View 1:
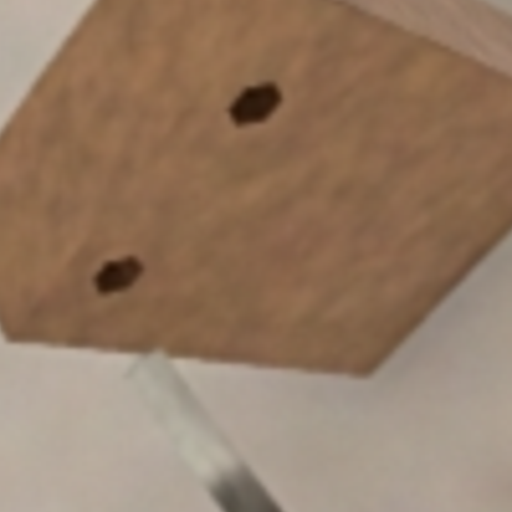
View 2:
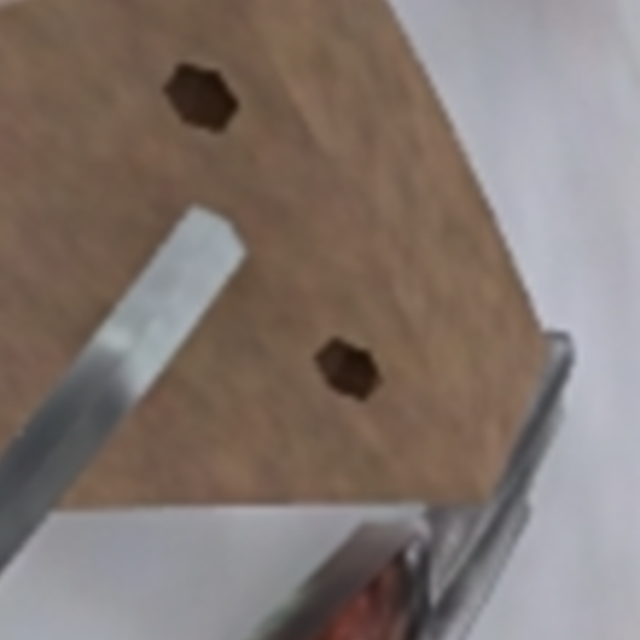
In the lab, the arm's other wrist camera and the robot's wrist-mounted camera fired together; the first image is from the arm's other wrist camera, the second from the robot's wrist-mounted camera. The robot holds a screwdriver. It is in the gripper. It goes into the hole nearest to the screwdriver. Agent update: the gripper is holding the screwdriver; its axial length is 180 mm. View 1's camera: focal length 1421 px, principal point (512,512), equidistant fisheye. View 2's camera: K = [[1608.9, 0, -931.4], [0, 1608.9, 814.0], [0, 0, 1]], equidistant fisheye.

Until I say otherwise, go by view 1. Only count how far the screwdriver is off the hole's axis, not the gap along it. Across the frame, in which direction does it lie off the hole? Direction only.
left
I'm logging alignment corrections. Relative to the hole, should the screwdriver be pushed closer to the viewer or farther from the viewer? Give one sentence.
It should be pushed farther from the viewer.
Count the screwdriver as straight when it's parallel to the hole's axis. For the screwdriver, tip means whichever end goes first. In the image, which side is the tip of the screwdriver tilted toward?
Left
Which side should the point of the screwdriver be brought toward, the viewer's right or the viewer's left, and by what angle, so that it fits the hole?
The viewer's right, 5°
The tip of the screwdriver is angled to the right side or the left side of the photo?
It is angled to the left side.
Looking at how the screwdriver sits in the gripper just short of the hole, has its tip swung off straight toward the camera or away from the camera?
Its tip has swung 5° toward the camera.
